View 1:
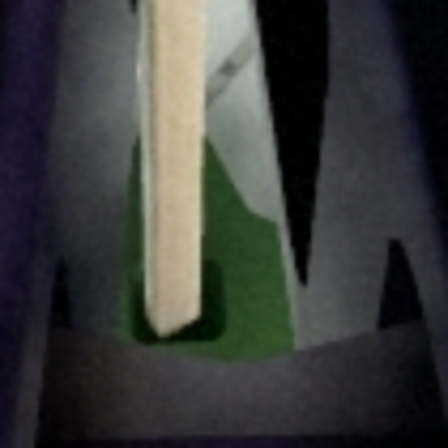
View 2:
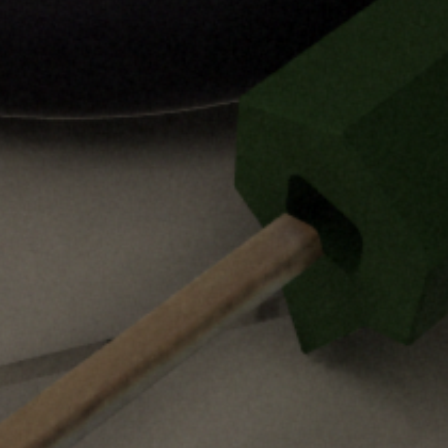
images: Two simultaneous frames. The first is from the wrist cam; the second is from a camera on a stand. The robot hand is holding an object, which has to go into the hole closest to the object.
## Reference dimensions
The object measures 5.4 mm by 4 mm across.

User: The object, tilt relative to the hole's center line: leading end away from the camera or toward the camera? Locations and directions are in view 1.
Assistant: away

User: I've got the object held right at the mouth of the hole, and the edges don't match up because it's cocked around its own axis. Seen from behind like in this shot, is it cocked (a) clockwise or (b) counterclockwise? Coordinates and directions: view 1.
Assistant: b

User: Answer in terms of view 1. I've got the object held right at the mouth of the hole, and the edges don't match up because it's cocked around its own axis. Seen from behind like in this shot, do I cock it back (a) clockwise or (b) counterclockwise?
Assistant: a

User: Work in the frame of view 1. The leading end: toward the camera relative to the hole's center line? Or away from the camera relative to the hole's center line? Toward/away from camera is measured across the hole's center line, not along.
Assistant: toward

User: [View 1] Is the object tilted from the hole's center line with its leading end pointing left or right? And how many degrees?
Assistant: 0 degrees
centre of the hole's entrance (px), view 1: (177,300)
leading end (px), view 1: (172,311)
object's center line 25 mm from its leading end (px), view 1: (172,200)
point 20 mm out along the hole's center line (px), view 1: (177,209)
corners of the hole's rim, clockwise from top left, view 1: (128,261), (223,258), (228,341), (130,345)
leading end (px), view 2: (302,235)
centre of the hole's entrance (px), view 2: (323,225)
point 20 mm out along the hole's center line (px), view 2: (177,339)
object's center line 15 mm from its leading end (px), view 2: (190,319)
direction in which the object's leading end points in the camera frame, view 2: [0.73, -0.55, 0.41]
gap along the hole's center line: 3.9 mm
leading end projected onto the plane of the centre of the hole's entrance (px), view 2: (330,213)
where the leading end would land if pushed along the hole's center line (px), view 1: (172,328)
